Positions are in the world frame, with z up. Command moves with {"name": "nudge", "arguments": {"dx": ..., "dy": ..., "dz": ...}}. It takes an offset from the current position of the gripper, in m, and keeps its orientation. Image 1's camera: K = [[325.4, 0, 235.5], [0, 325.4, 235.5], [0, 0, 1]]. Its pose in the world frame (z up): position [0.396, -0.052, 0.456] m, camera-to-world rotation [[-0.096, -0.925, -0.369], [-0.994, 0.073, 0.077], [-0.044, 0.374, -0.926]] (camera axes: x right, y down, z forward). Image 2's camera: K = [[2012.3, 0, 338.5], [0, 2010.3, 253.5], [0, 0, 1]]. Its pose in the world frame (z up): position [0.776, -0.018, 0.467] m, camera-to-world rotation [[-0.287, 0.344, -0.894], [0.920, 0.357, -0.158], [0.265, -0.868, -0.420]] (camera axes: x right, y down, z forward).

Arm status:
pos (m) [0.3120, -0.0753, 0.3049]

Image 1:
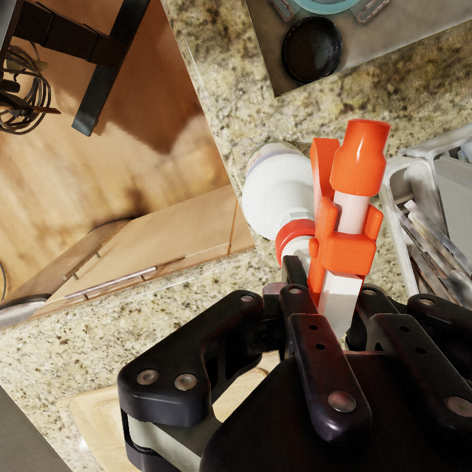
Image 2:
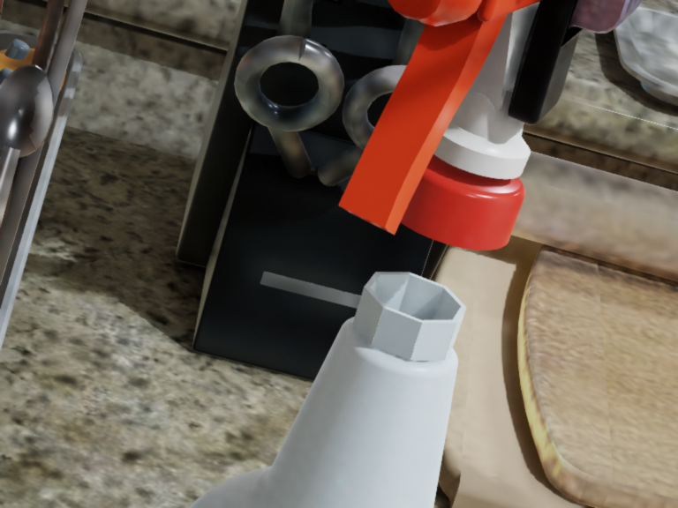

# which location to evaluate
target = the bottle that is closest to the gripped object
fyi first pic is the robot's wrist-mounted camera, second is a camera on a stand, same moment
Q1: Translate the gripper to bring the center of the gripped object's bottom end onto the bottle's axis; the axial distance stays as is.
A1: {"name": "nudge", "arguments": {"dx": -0.0043, "dy": -0.0019, "dz": 0.0000}}

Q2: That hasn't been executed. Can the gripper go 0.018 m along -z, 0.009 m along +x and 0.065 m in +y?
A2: {"name": "nudge", "arguments": {"dx": 0.0090, "dy": 0.0650, "dz": -0.0180}}
